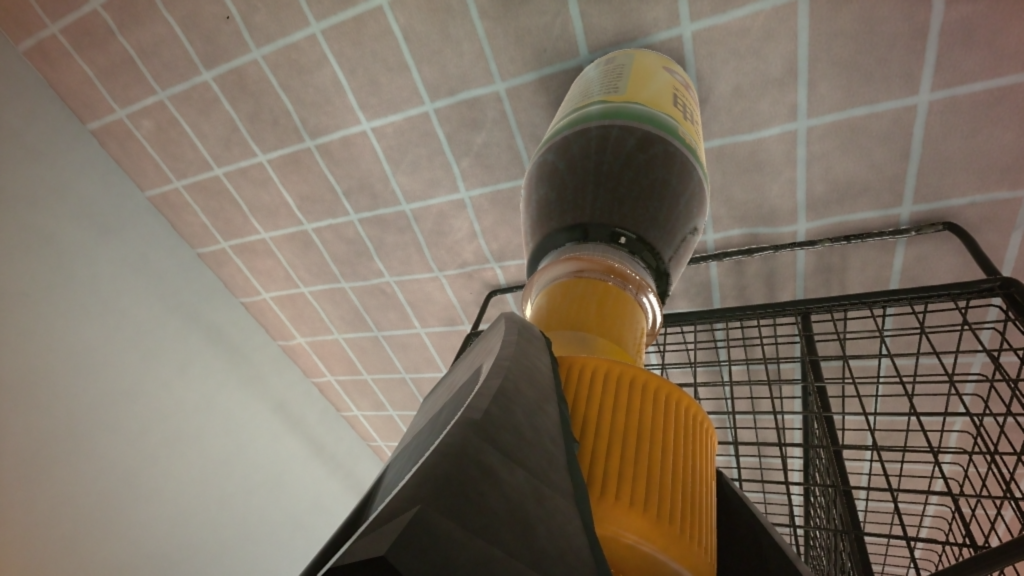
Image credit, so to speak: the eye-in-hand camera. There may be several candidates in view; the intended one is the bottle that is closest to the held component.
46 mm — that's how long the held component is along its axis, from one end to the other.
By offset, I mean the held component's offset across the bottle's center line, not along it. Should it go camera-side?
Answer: No.
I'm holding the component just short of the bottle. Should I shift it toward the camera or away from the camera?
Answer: I should shift it away from the camera.
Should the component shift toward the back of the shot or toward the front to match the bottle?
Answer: Toward the back
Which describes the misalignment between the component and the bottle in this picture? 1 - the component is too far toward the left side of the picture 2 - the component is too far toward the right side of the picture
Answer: 2
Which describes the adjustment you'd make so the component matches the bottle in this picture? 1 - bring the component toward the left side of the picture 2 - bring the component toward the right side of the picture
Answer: 1
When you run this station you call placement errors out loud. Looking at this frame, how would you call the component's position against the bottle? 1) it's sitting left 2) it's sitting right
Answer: 2
